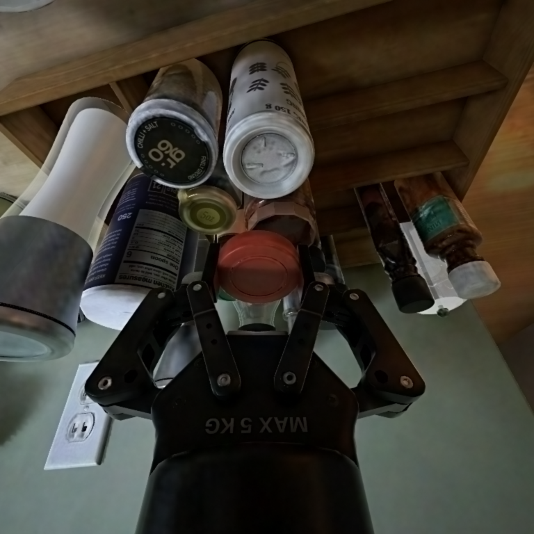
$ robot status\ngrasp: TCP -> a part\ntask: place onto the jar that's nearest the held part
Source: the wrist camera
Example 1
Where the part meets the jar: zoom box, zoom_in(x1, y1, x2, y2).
zoom_in(150, 190, 360, 400)
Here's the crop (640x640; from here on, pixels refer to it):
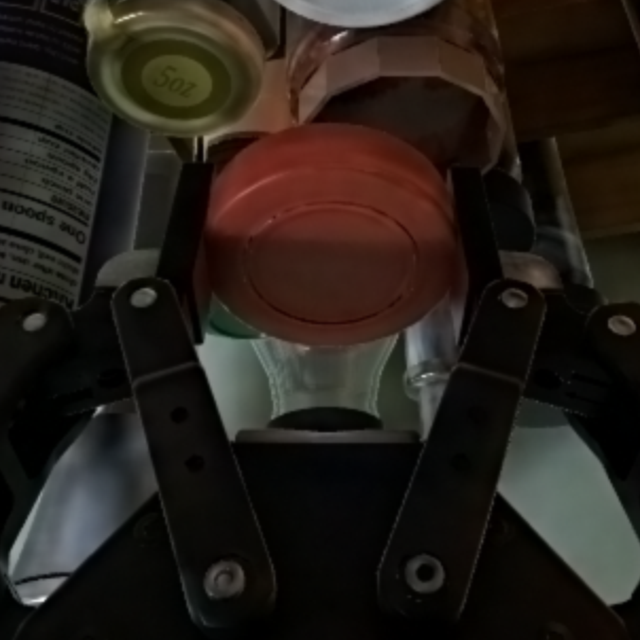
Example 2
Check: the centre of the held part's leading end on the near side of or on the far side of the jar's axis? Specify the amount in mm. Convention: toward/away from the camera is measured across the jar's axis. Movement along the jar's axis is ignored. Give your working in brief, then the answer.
Leading end at (330, 221), jar at (400, 146)
Gap along the axis ≈ 17.7 mm
Pushed straight on, it lands at (328, 161)
Its miss has a component of 11.3 px to the far side
Scale that way ≈ 2.75 px/mm
Offset = 11.3 / 2.75 = 4.1 mm
Answer: far side, 4.1 mm
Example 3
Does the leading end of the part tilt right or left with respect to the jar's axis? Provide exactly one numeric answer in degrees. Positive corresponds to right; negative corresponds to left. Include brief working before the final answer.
Leading end at (330, 221)
10 mm back along its center line: (330, 252)
If it were straight, that would be at (331, 258)
The difference has a component of 0.3 px right
At about 4.57 px/mm, that's 0.3 / 4.57 = 0.1 mm
Its back end leans asin(0.1 / 10) = 1° that way, so its leading end points left
Answer: -1
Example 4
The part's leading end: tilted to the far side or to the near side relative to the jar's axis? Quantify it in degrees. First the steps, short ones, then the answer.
If it were straight, the part would be seen about 54° from end-on
It's seen about 42° from end-on
Its back end leans 54 - 42 = 12° to the near side, so its leading end points to the far side
Answer: far side, 12°
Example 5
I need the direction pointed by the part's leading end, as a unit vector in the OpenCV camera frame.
[-0.03, -0.69, 0.73]
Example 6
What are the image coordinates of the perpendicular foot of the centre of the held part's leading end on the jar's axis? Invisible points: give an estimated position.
(406, 206)
